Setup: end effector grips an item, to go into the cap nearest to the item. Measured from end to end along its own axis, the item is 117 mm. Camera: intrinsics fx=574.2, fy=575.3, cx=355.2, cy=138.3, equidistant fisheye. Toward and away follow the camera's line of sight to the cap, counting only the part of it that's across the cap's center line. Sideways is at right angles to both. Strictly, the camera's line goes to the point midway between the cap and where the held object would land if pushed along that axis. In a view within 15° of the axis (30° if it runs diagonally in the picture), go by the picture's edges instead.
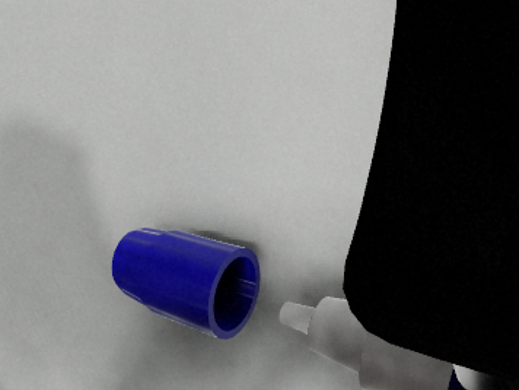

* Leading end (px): x=284, y=312
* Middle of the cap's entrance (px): x=235, y=294
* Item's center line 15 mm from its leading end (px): x=361, y=336
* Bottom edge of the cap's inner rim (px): x=224, y=330
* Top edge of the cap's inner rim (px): x=246, y=257
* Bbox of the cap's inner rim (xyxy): [213, 256, 255, 330]
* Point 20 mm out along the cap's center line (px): x=330, y=321
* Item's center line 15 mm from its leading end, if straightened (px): x=361, y=333
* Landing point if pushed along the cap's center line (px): x=230, y=295
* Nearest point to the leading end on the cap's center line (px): x=289, y=310

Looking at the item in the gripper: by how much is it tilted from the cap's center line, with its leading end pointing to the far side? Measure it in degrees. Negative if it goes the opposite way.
0

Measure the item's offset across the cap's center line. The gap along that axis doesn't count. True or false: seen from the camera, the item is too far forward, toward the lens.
True

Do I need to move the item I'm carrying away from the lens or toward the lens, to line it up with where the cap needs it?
I need to move it away from the lens.
